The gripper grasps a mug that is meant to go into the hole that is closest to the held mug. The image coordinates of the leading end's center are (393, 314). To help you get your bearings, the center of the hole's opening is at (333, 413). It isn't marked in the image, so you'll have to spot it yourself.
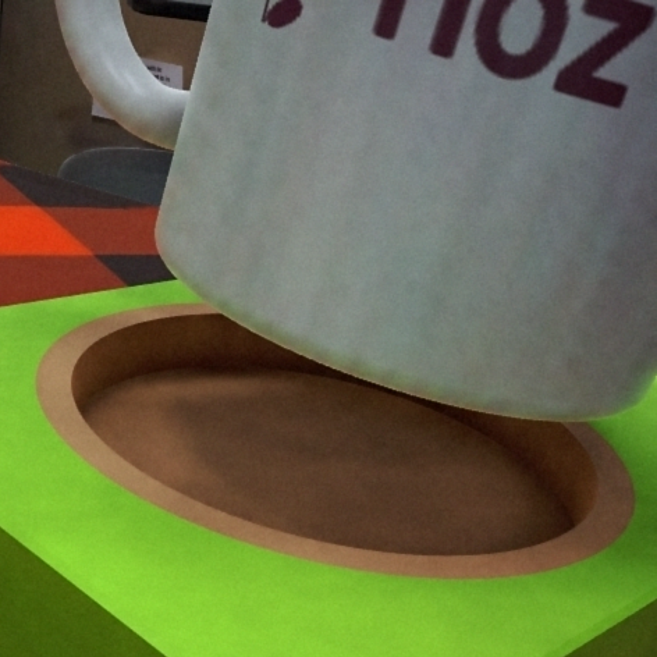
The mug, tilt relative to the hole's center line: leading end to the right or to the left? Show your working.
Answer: Leading end at (393, 314)
30 mm back along its center line: (455, 135)
If it were straight, that would be at (437, 132)
The difference has a component of 18.3 px to the right
At about 6.54 px/mm, that's 18.3 / 6.54 = 2.8 mm
Its back end leans asin(2.8 / 30) = 5° that way, so its leading end points to the left
Answer: Left
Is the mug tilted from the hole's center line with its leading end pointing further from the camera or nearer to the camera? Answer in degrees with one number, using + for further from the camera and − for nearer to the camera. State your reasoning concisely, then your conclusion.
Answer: Leading end at (393, 314)
30 mm back along its center line: (455, 135)
If it were straight, that would be at (437, 132)
The difference has a component of 1.8 px further from the camera
At about 1.16 px/mm, that's 1.8 / 1.16 = 1.6 mm
Its back end leans asin(1.6 / 30) = 3° that way, so its leading end points nearer to the camera
Answer: -3
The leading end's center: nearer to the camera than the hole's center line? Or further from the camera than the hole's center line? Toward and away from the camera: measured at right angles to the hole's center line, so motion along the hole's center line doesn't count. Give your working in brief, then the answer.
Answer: Leading end at (393, 314), hole at (333, 413)
Gap along the axis ≈ 14.7 mm
Pushed straight in, it lands at (374, 394)
Its miss has a component of 27.2 px further from the camera
Scale that way ≈ 2.32 px/mm
Offset = 27.2 / 2.32 = 11.7 mm
Answer: Further
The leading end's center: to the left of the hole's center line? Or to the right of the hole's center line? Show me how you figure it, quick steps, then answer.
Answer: Leading end at (393, 314), hole at (333, 413)
Gap along the axis ≈ 14.7 mm
Pushed straight in, it lands at (374, 394)
Its miss has a component of 35.8 px to the right
Scale that way ≈ 6.07 px/mm
Offset = 35.8 / 6.07 = 5.9 mm
Answer: Right
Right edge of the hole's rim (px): (599, 474)
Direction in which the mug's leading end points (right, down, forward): [-0.26, 0.88, 0.40]
